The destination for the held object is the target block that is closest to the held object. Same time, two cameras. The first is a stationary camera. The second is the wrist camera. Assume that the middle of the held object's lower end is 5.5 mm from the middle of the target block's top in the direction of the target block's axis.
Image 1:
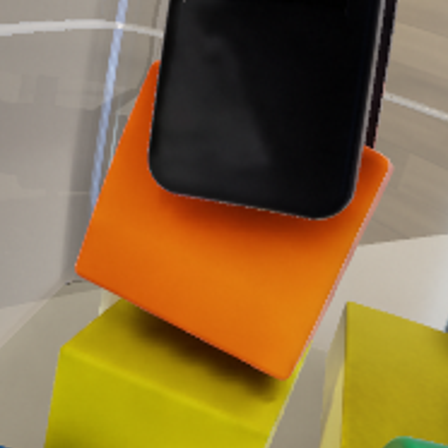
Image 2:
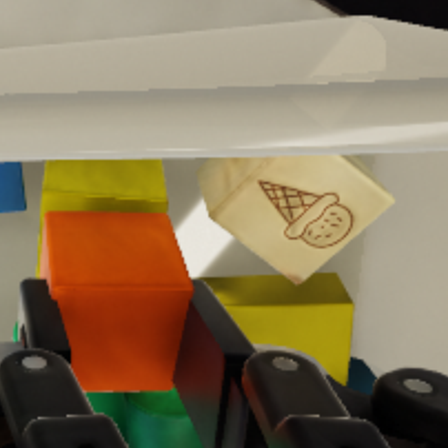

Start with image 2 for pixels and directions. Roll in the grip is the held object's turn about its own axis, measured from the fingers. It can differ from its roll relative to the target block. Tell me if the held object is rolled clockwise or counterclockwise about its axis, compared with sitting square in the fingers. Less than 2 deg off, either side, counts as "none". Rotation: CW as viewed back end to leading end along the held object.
none

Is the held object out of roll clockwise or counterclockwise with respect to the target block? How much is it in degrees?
1 deg clockwise

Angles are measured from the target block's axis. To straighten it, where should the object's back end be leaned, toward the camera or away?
It should be leaned toward the camera.

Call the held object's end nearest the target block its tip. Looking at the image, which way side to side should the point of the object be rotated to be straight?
Right

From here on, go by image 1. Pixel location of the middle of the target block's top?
[199, 337]

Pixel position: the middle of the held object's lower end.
[208, 303]

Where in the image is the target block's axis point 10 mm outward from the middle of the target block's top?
[215, 275]

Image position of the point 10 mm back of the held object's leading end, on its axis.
[236, 240]

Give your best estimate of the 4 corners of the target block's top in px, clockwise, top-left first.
[56, 344], [149, 271], [316, 331], [270, 429]

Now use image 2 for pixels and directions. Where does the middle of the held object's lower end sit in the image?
[99, 262]

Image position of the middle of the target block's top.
[99, 251]

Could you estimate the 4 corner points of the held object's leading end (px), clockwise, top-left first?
[44, 209], [169, 209], [150, 310], [35, 310]

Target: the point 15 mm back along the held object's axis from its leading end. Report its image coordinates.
[109, 302]

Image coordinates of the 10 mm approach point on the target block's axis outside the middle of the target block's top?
[99, 271]

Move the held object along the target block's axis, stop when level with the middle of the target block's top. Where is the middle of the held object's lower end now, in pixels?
[99, 251]

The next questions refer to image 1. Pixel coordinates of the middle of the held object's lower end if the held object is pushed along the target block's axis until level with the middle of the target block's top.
[199, 337]

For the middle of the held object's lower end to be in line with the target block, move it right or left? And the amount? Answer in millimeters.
0 mm
